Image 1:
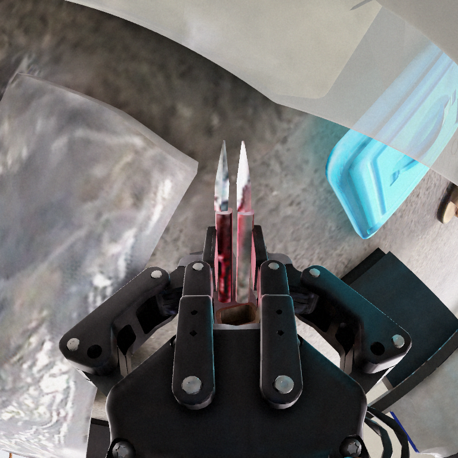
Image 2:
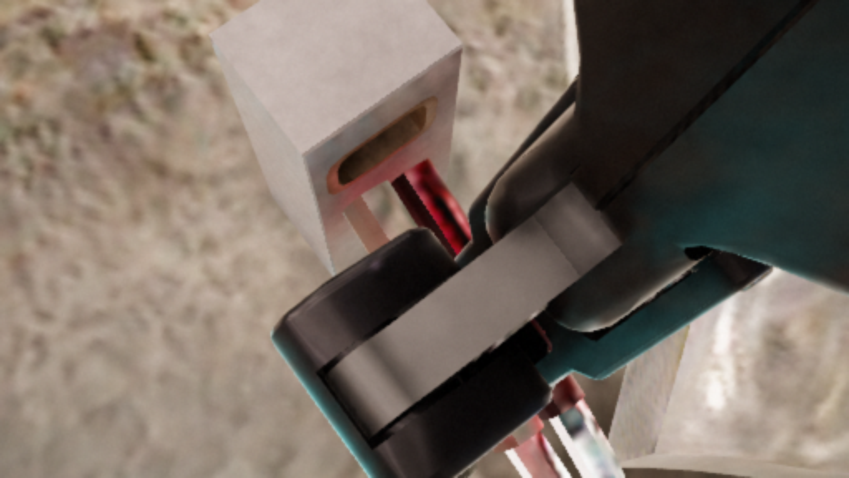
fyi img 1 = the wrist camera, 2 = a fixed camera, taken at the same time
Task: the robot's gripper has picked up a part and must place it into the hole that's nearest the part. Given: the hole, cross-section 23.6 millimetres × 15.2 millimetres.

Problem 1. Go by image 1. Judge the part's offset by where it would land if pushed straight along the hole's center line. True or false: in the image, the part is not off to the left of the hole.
False
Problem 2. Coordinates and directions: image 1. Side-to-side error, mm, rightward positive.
-3 mm
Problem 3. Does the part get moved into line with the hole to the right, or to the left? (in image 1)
right
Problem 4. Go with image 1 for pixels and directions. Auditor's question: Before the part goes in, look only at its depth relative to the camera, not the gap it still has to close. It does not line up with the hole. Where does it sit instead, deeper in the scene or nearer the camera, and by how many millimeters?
Deeper in the scene, 14 mm
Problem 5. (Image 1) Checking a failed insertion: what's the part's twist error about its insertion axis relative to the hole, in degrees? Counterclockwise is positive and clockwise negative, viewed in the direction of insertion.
-18°
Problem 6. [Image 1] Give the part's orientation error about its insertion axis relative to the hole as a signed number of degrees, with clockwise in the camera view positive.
18°
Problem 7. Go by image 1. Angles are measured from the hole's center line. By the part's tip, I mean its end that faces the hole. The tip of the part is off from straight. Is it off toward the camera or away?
toward
